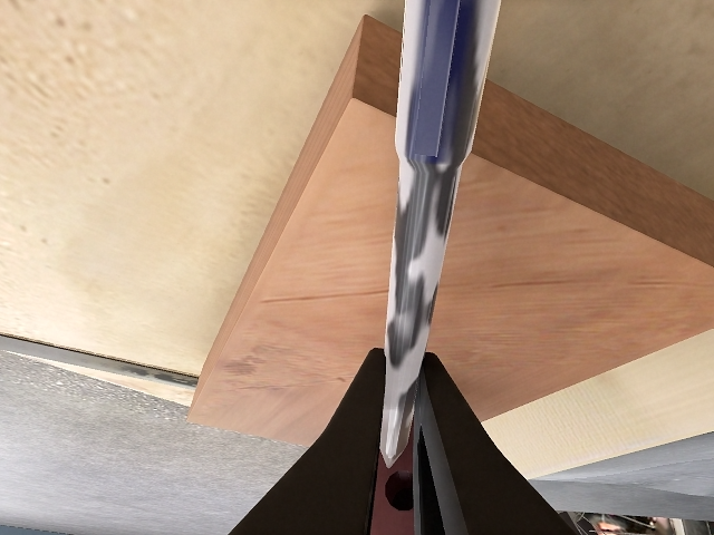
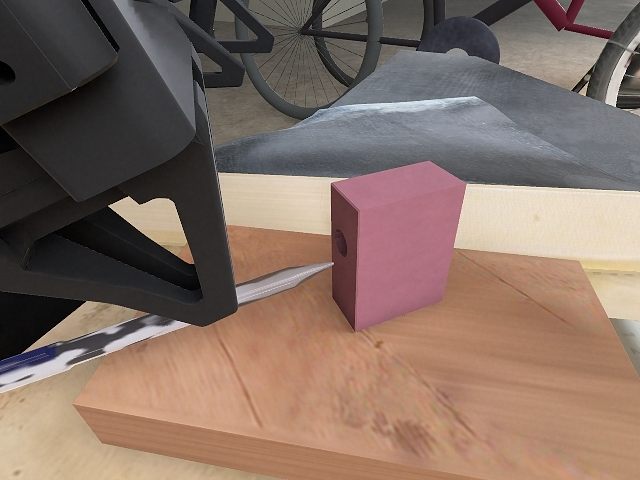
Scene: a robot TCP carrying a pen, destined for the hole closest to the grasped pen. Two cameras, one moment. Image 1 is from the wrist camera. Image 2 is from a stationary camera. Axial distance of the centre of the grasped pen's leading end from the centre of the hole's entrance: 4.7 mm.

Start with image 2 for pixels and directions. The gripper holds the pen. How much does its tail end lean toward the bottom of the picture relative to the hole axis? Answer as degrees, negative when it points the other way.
2.8

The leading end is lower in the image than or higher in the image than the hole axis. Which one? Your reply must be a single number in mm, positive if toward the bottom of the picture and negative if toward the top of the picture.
6.3

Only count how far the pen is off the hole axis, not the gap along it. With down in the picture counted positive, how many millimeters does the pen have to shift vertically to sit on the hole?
-6.3 mm

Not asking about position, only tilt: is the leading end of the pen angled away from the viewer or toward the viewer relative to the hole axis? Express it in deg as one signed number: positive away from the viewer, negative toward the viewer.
-13.6

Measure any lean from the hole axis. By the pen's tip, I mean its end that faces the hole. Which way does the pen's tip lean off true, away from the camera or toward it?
Toward
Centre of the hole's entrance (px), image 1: (403, 490)
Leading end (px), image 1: (388, 466)
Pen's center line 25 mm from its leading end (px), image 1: (394, 421)
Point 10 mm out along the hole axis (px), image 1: (401, 482)
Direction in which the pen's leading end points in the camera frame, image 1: [-0.01, 0.75, 0.66]
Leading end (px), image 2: (333, 263)
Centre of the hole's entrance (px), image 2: (341, 243)
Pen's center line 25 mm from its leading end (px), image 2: (267, 285)
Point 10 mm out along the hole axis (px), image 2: (315, 250)
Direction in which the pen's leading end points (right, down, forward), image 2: [0.95, -0.32, 0.07]
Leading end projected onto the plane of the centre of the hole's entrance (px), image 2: (345, 259)
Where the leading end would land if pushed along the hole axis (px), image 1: (390, 470)

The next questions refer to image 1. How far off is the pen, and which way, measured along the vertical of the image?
5.3 mm toward the top
